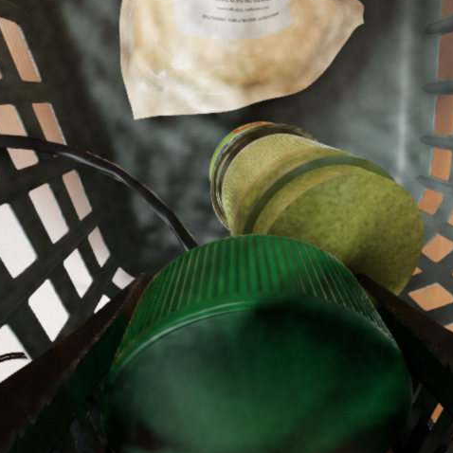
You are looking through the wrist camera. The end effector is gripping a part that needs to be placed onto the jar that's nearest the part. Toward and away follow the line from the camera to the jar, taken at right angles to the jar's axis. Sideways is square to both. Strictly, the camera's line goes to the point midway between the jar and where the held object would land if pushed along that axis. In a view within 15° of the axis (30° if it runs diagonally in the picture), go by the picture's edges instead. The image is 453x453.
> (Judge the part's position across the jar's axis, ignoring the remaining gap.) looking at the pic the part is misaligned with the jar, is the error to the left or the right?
to the left
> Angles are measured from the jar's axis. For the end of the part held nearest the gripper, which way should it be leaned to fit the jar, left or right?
right
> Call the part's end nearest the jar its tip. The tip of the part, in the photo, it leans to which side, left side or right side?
right
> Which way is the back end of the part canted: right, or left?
It's canted left.
